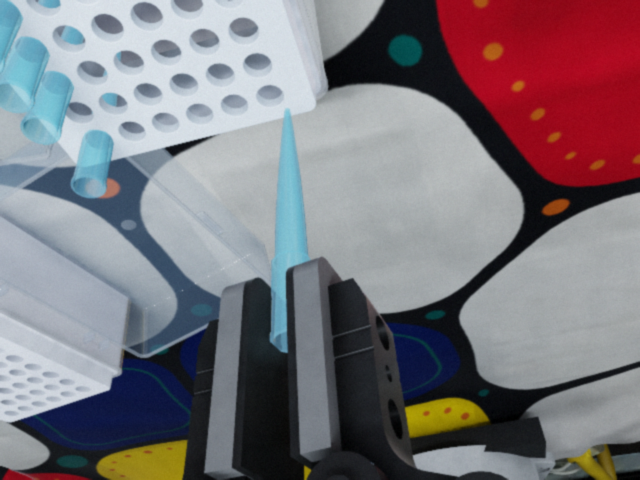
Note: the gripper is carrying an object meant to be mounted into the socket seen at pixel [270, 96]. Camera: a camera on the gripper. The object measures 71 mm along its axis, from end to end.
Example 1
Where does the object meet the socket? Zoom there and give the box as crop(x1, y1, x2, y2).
crop(180, 20, 360, 200)
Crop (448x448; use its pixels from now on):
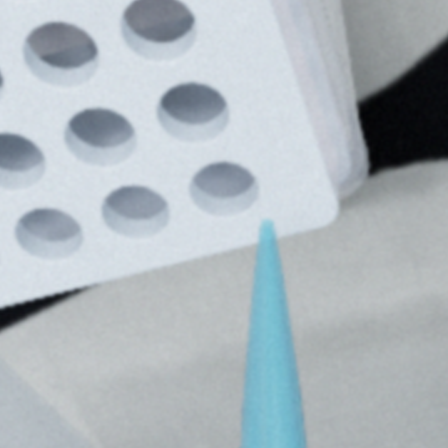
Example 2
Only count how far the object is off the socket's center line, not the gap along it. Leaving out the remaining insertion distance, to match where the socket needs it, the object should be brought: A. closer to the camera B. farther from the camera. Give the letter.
B
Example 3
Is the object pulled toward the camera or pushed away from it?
pulled
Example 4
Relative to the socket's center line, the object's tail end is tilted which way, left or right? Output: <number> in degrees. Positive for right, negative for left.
-0.8
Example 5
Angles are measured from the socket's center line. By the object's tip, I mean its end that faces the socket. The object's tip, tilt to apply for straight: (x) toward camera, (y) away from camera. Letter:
x
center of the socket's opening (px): (224, 191)
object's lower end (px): (267, 224)
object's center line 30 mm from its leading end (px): (272, 420)
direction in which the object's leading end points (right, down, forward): [-0.05, -0.77, 0.64]
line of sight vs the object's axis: 37.3 deg
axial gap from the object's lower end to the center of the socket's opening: 8.6 mm
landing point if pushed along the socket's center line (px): (264, 175)
